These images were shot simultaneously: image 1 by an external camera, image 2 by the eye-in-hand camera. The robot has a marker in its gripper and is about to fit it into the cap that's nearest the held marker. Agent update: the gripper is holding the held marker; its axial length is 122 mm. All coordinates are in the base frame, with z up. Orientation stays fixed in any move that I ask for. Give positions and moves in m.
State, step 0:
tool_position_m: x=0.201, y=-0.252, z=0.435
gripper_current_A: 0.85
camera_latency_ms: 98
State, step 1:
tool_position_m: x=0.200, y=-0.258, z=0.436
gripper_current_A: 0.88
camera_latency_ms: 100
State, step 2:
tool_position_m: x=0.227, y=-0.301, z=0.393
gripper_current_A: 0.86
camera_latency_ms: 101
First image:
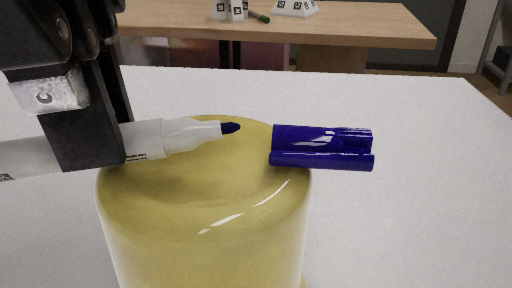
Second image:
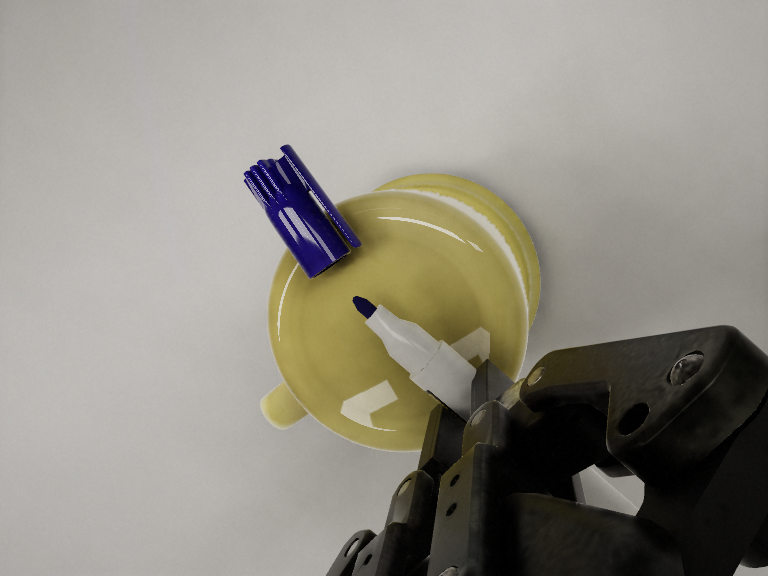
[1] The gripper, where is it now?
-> x=0.227, y=-0.301, z=0.393
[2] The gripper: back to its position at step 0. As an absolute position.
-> x=0.201, y=-0.252, z=0.435
